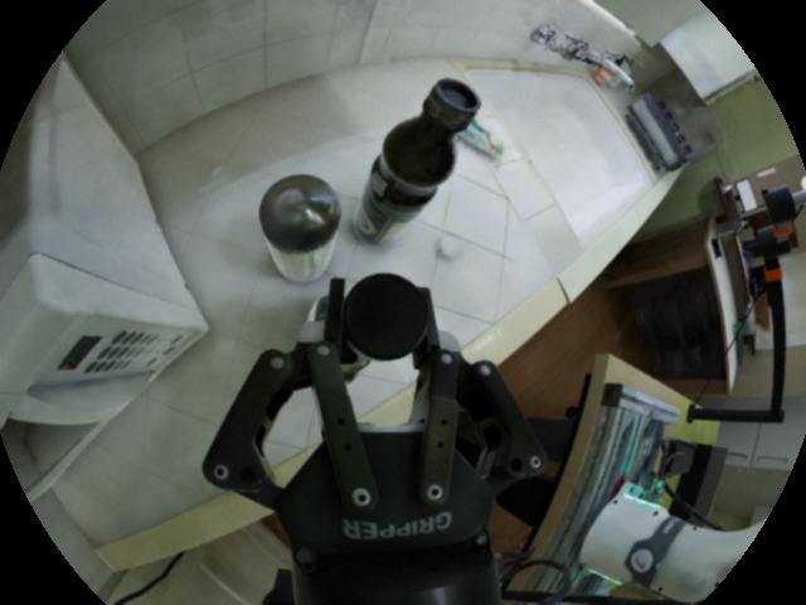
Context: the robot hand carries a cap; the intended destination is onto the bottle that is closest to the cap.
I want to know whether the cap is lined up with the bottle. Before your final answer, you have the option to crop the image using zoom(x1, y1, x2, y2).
zoom(310, 270, 460, 420)
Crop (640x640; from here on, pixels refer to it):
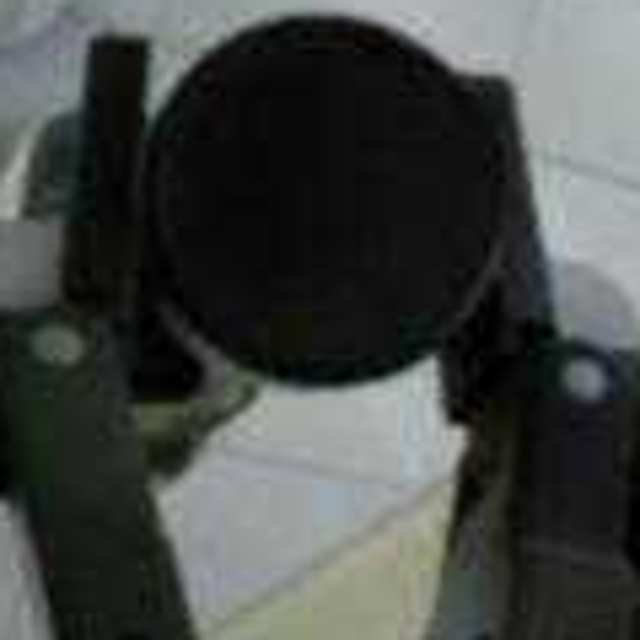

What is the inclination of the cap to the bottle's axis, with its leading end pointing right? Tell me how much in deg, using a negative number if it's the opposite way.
2

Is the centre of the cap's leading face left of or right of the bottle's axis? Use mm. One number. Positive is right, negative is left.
12.8

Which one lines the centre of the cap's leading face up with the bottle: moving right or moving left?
left

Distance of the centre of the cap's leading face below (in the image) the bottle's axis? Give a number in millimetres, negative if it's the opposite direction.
-9.0
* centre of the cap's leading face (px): (303, 214)
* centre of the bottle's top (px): (161, 295)
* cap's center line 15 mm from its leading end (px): (330, 197)
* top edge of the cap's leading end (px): (304, 42)
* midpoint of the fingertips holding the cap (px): (293, 96)
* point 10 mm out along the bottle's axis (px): (170, 294)
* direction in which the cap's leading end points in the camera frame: [-0.26, 0.18, 0.95]

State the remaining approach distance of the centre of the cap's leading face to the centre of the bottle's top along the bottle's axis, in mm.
Can't tell exactly from nearly end-on: about 18 to 36 mm. A side view would settle it.
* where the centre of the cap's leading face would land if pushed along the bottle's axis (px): (255, 231)
